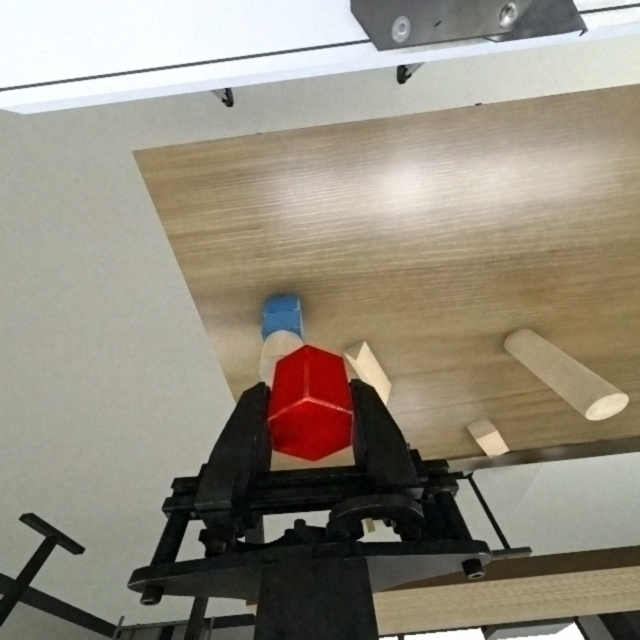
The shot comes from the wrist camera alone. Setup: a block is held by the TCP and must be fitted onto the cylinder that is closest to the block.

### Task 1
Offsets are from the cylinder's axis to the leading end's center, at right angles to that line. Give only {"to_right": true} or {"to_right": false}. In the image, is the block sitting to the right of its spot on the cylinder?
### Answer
{"to_right": true}
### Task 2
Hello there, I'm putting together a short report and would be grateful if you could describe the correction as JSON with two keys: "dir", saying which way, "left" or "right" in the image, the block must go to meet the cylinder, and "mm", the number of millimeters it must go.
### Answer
{"dir": "left", "mm": 18.3}
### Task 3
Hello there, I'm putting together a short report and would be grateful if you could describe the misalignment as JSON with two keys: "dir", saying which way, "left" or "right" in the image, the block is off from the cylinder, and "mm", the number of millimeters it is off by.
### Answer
{"dir": "right", "mm": 18.3}
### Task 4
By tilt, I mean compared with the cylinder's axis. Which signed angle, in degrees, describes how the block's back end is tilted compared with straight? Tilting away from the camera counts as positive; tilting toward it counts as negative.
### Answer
-2°
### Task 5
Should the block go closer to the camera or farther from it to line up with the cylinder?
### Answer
Farther
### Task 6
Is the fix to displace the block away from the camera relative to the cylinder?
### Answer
Yes
